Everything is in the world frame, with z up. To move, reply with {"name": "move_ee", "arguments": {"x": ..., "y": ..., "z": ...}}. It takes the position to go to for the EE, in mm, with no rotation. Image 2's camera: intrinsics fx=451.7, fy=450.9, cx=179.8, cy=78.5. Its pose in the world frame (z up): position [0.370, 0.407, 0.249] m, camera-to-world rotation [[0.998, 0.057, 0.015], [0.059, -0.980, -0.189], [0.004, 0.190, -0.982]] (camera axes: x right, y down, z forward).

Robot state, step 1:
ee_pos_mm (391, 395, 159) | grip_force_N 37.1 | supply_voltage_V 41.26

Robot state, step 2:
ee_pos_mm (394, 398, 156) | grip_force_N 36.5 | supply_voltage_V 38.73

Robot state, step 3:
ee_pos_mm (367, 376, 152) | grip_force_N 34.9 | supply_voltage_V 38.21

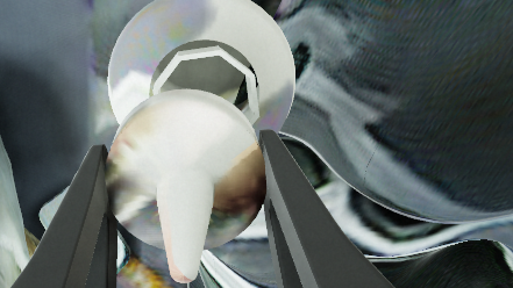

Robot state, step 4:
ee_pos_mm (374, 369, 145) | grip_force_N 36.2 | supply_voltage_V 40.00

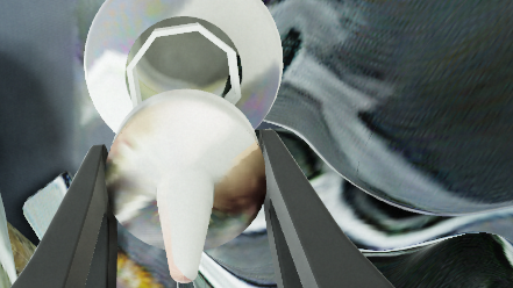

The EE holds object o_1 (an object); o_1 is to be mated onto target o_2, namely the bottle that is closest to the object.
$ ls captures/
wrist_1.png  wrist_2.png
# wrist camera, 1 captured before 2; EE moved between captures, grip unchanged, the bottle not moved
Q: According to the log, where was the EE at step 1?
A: (391, 395, 159)

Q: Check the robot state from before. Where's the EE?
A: (374, 369, 145)
